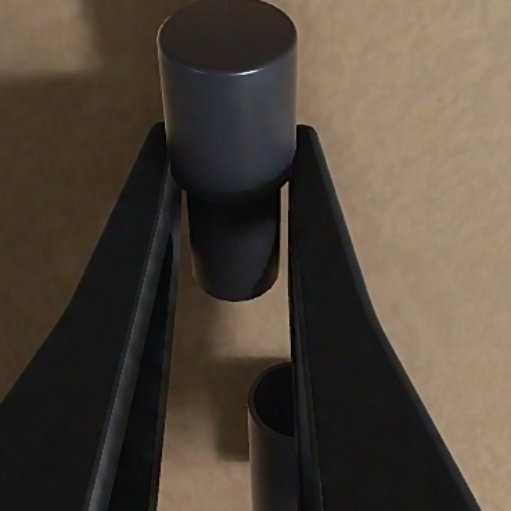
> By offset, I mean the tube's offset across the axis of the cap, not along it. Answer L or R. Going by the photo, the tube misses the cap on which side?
L
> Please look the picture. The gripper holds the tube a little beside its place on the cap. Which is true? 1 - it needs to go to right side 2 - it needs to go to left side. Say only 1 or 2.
1
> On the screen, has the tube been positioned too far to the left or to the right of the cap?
It has been positioned too far to the left.
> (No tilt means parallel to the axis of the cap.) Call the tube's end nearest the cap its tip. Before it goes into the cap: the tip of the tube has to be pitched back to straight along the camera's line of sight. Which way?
Toward the lens
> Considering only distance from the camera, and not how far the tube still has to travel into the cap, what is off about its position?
It is too close to the camera
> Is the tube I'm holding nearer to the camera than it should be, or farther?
It's nearer than it should be.
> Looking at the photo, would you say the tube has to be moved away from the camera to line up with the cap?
Yes
